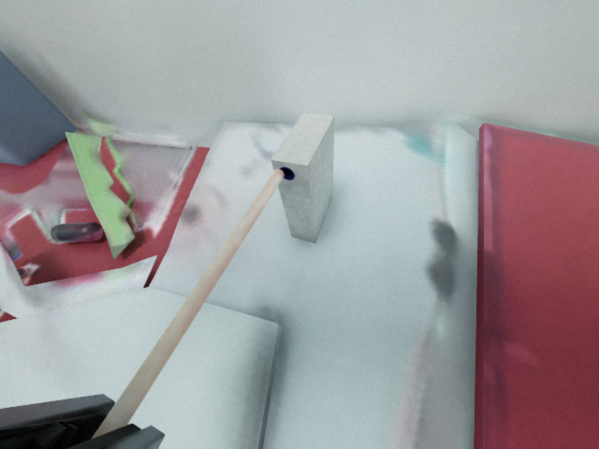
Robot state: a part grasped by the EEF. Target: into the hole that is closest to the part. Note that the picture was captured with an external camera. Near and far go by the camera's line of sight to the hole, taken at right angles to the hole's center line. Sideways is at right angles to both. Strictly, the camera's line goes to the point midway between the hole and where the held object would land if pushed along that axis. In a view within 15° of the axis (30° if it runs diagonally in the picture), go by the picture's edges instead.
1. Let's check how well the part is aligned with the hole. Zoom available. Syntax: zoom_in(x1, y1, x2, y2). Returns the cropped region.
zoom_in(220, 110, 330, 220)
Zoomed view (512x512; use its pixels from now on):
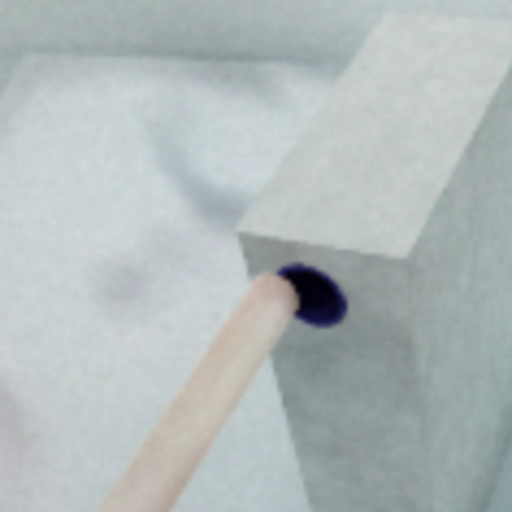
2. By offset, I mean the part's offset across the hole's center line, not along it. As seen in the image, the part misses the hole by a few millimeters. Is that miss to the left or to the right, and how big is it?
To the left, 2.5 mm
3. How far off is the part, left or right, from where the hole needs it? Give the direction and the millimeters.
2.5 mm left
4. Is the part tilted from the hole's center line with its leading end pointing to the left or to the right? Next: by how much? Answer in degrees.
Right, 0.8°
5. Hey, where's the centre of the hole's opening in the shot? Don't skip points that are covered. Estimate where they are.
[310, 296]
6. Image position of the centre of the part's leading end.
[277, 291]
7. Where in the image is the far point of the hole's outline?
[298, 314]
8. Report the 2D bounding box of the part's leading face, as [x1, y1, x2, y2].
[254, 269, 301, 311]
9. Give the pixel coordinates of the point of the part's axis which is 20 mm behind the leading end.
[158, 473]
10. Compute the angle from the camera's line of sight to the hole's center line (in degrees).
49.0°
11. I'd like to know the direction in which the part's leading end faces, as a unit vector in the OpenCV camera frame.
[0.37, -0.77, 0.51]
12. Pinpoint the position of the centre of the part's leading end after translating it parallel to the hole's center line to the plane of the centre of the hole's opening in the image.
[286, 276]
